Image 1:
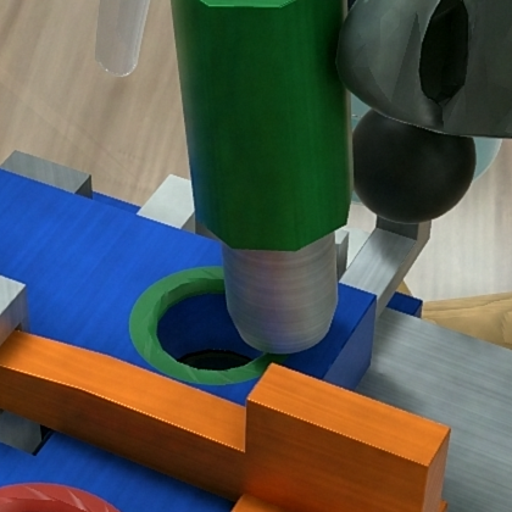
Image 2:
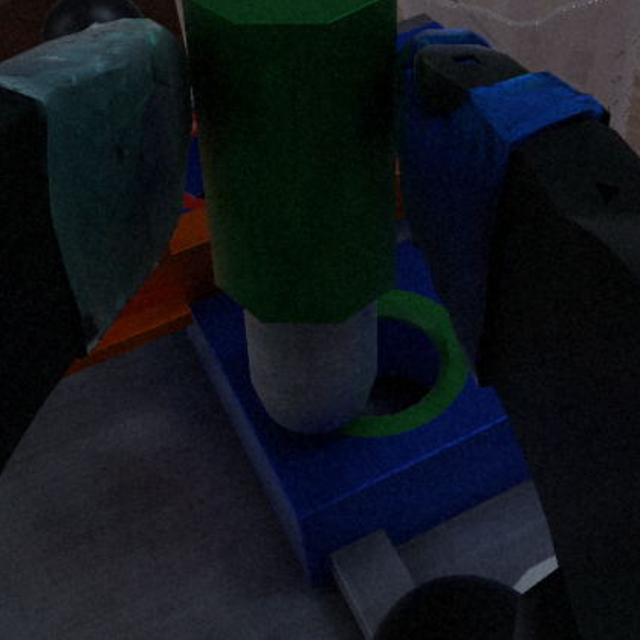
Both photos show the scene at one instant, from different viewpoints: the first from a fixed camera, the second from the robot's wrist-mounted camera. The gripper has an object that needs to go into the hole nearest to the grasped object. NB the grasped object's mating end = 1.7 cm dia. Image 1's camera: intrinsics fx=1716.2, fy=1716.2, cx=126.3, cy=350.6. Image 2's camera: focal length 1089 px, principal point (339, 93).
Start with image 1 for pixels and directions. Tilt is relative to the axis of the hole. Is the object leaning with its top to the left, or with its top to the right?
Top to the left
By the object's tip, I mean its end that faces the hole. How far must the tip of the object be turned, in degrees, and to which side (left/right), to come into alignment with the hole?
5 degrees, left
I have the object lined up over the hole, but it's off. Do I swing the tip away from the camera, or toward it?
Away from the camera.
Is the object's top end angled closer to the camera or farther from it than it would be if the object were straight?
It's angled farther from the camera.
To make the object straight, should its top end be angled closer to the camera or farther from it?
It should be angled closer to the camera.
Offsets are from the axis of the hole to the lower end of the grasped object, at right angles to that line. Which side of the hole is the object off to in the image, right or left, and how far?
Right, 11 mm
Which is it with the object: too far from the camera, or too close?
Too close to the camera, 2 mm.
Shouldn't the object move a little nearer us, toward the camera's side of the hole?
No
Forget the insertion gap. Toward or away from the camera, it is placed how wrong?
Too much toward the camera
